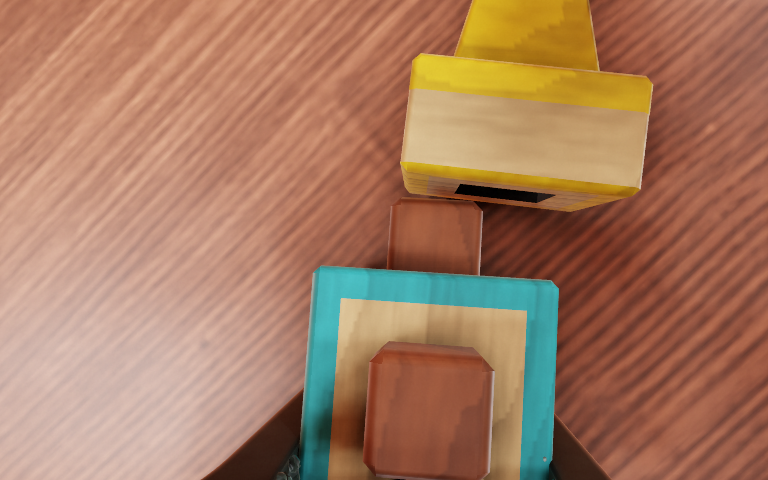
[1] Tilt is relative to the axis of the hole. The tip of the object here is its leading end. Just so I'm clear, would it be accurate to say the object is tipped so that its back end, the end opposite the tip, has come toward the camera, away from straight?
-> Yes

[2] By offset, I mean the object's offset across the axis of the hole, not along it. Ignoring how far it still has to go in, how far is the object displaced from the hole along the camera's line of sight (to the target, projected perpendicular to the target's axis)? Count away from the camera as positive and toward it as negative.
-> -2.1 mm

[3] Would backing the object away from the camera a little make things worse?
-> No

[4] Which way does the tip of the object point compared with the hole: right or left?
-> Left

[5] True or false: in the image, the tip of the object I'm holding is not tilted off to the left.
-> False

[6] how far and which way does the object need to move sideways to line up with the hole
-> 9.9 mm right

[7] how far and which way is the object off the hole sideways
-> 9.9 mm left

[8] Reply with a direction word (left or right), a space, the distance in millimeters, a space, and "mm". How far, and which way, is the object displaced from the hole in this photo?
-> left 9.9 mm
